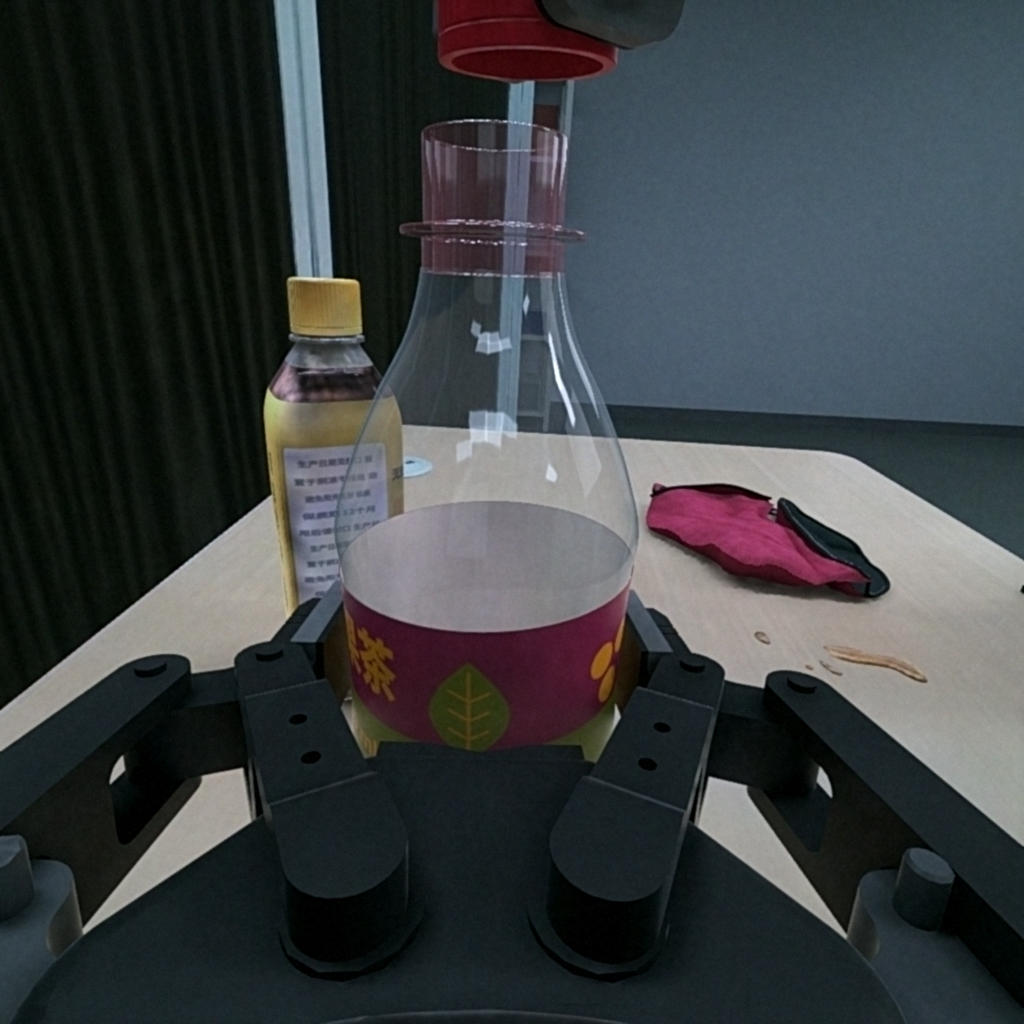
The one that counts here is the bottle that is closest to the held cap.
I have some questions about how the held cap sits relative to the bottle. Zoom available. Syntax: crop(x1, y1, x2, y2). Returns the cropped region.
crop(380, 0, 710, 330)
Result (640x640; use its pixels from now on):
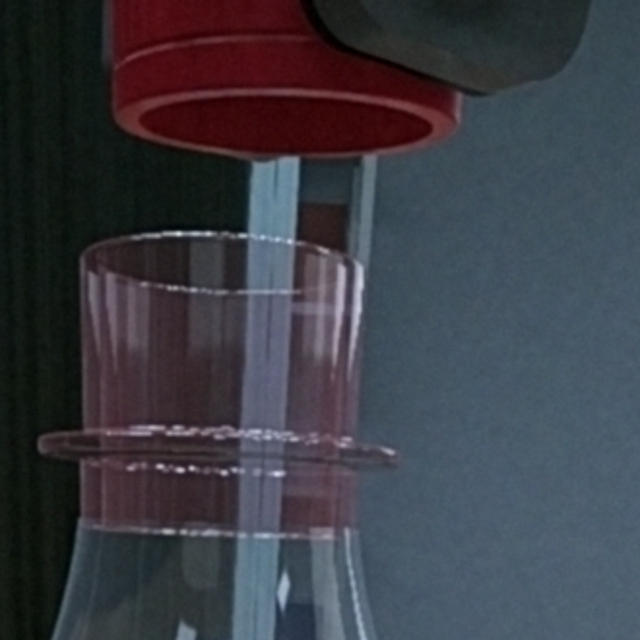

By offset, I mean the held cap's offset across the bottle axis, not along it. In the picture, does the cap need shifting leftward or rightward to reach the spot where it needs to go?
It needs shifting leftward.

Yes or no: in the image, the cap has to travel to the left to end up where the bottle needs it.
Yes

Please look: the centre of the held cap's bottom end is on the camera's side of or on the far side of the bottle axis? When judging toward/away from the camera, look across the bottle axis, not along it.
far side

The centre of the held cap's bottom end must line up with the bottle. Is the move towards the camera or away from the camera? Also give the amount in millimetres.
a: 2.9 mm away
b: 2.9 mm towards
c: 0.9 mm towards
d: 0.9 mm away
b

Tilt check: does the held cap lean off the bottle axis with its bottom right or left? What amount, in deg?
1.4° right

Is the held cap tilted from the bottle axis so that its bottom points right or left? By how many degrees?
1.4° right

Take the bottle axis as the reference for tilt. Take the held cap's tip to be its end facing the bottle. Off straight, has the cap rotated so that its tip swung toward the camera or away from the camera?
Away from the camera
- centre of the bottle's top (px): (224, 264)
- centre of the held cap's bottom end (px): (285, 127)
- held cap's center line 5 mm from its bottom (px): (288, 53)
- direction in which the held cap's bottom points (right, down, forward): [-0.03, 0.88, 0.48]
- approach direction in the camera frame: [-0.05, 0.92, 0.38]

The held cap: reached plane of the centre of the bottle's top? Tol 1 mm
no
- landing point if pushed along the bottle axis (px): (278, 274)
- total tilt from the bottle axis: 6.2°
